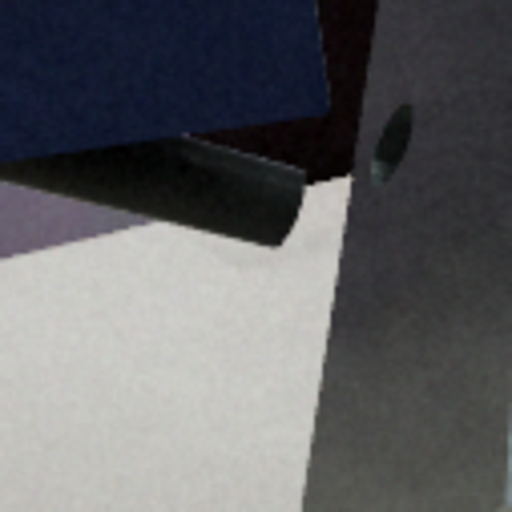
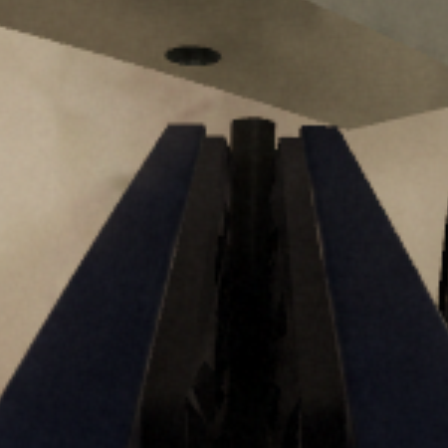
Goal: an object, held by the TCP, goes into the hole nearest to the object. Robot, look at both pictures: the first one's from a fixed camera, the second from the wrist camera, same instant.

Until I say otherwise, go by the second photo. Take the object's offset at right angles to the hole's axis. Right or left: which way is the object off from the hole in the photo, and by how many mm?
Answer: Right, 6.4 mm
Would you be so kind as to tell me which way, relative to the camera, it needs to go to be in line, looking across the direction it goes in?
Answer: Toward the camera
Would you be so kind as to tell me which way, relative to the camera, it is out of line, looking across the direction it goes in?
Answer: Away from the camera
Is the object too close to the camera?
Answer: No.
